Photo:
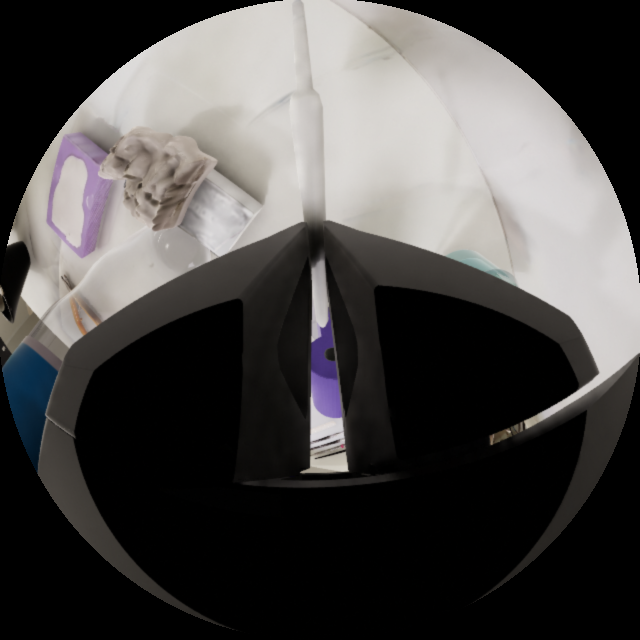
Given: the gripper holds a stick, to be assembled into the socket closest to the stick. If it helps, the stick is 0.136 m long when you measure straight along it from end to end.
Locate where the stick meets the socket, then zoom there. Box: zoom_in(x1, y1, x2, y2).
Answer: zoom_in(270, 270, 390, 390)
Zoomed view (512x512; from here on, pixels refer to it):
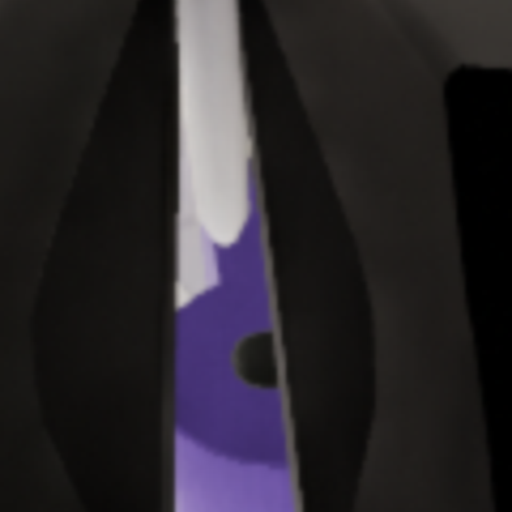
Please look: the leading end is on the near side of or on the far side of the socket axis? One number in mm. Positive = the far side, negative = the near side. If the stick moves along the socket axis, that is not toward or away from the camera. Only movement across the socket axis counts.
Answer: 1.0
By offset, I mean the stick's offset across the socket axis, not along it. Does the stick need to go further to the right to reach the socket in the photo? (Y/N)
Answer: Y
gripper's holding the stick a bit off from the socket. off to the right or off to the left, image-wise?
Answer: to the left
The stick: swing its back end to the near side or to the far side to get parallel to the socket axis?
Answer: Far side
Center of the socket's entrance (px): (279, 358)
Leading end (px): (225, 237)
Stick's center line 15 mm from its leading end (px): (217, 133)
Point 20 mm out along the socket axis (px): (276, 238)
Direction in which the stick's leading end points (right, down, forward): [0.06, 0.72, 0.69]
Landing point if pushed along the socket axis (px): (233, 354)
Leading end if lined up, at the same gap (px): (276, 240)
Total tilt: 5 degrees
